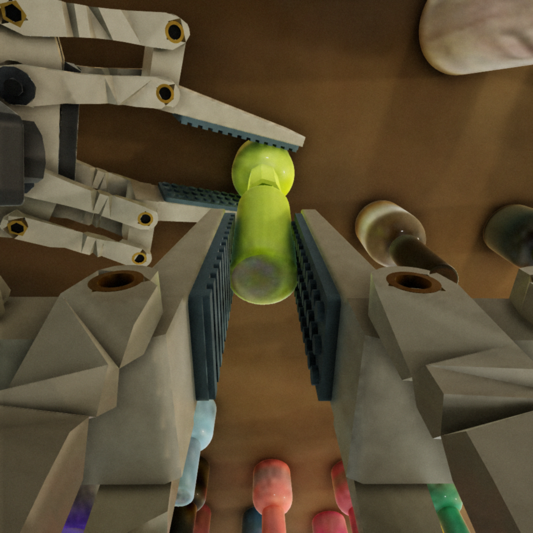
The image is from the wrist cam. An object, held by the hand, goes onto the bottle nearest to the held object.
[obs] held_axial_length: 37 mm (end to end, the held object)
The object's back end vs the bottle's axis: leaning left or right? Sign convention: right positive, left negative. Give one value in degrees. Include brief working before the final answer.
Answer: Leading end at (263, 208)
30 mm back along its center line: (263, 263)
If it were straight, that would be at (265, 241)
The difference has a component of 2.4 px left
At about 3.98 px/mm, that's 2.4 / 3.98 = 0.6 mm
Its back end leans asin(0.6 / 30) = 1° that way, so its leading end points right
Answer: -1

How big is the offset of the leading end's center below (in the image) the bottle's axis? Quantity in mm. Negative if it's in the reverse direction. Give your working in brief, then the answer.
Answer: Leading end at (263, 208), bottle at (264, 196)
Gap along the axis ≈ 13.5 mm
Pushed straight on, it lands at (263, 198)
Its miss has a component of 1.4 px down in the image
Scale that way ≈ 2.76 px/mm
Offset = 1.4 / 2.76 = 0.5 mm
Answer: 0.5

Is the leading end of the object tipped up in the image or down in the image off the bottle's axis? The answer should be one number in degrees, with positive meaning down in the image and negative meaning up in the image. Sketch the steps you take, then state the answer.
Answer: Leading end at (263, 208)
30 mm back along its center line: (263, 263)
If it were straight, that would be at (265, 241)
The difference has a component of 23.9 px down in the image
At about 3.68 px/mm, that's 23.9 / 3.68 = 6.5 mm
Its back end leans asin(6.5 / 30) = 13° that way, so its leading end points up in the image
Answer: -13
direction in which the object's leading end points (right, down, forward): [0.00, -0.61, 0.80]
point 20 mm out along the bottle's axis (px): (265, 212)
